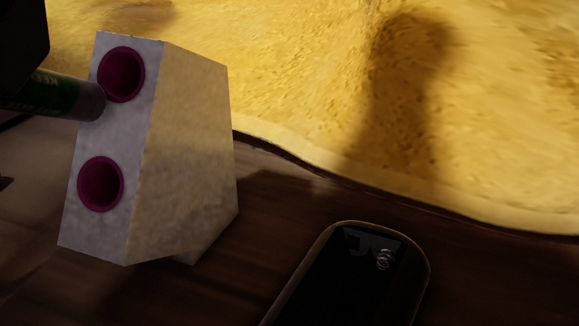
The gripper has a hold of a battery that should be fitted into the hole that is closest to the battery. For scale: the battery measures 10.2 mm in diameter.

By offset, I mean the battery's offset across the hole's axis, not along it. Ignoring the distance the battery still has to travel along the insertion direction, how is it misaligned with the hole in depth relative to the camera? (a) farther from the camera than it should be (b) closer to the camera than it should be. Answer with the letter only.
a

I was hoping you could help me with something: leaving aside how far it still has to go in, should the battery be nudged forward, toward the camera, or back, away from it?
forward

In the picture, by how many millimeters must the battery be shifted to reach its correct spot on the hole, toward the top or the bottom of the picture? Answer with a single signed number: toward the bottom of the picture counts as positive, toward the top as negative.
-8.5 mm

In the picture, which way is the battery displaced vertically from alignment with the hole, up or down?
Down
